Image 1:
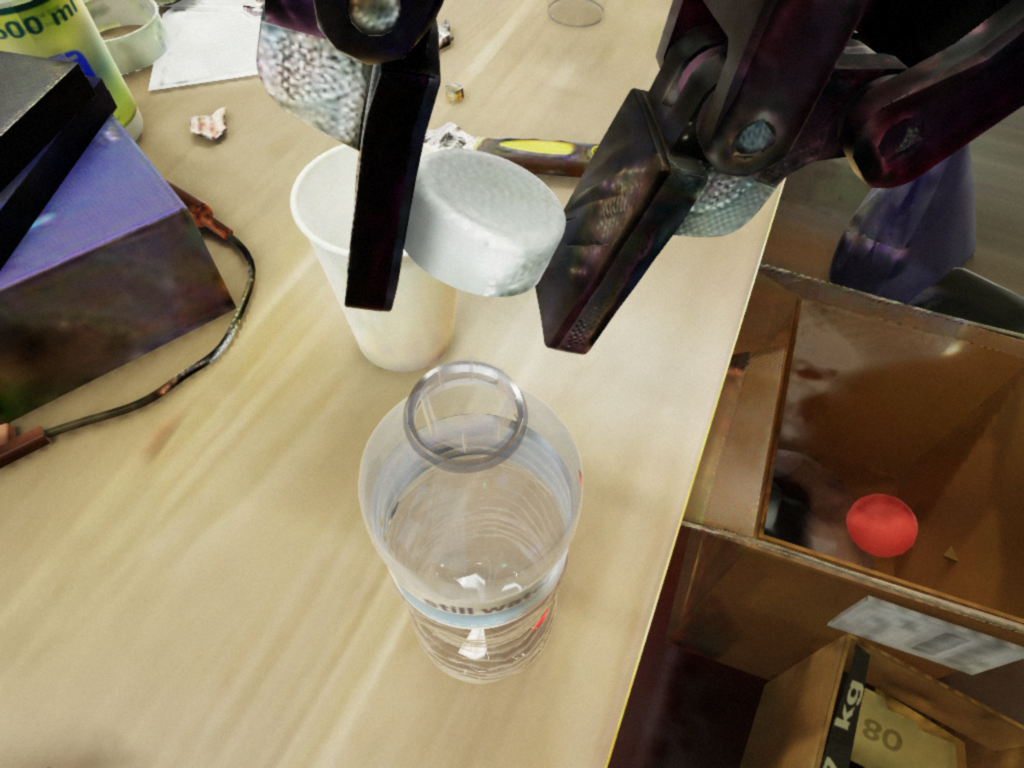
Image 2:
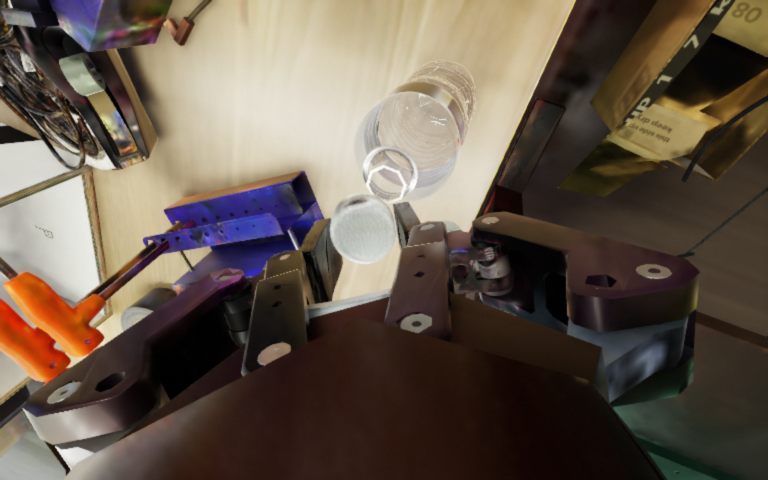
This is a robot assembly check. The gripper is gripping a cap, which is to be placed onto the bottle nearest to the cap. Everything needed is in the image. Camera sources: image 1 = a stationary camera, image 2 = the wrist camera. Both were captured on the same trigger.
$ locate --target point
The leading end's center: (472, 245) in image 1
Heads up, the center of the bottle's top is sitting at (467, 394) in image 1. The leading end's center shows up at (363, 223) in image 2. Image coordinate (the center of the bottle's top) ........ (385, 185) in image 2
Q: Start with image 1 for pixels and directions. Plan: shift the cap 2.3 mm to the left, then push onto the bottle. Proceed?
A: No. Swing the cap's rear end 18° to the left and 9° toward the viewer, pivoting on its leading end. Then make that move, and push it straight on.
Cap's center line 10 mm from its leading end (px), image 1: (489, 194)
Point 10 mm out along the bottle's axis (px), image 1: (465, 368)
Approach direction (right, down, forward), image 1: [-0.02, 0.56, 0.83]
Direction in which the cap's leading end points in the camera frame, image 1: [-0.32, 0.66, 0.68]
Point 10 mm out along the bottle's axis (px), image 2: (380, 193)
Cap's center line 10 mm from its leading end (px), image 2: (362, 231)
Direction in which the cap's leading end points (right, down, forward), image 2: [-0.02, -0.33, 0.94]
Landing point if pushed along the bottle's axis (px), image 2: (389, 182)
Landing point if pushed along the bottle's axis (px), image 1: (477, 389)
